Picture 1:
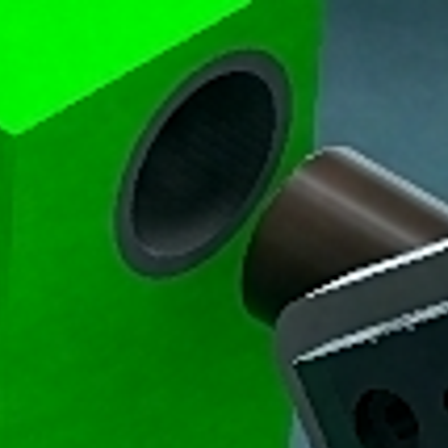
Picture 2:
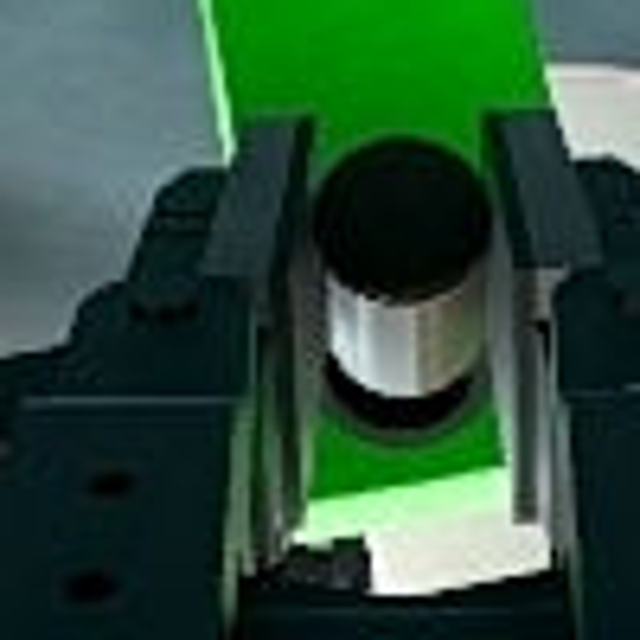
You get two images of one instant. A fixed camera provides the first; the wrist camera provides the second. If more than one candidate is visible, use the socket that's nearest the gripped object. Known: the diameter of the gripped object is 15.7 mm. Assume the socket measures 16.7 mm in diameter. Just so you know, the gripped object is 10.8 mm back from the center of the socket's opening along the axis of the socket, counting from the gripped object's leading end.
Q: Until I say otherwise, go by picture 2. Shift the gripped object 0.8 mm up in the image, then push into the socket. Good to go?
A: No. That move goes the wrong way. Swing the gripped object's tail end 4° right, pivoting on its leading end. Move the gripped object 0.8 mm down in the image. Then guide it straight in.
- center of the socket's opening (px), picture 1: (203, 164)
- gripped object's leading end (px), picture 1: (300, 233)
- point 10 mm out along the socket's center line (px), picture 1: (293, 220)
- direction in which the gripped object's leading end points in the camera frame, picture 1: [-0.79, -0.47, 0.40]
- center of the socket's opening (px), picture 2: (400, 354)
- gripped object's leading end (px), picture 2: (405, 321)
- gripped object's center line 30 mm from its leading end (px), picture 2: (402, 230)
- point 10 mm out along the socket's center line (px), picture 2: (407, 331)
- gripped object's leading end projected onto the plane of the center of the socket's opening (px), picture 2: (398, 346)
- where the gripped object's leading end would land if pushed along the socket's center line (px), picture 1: (203, 172)
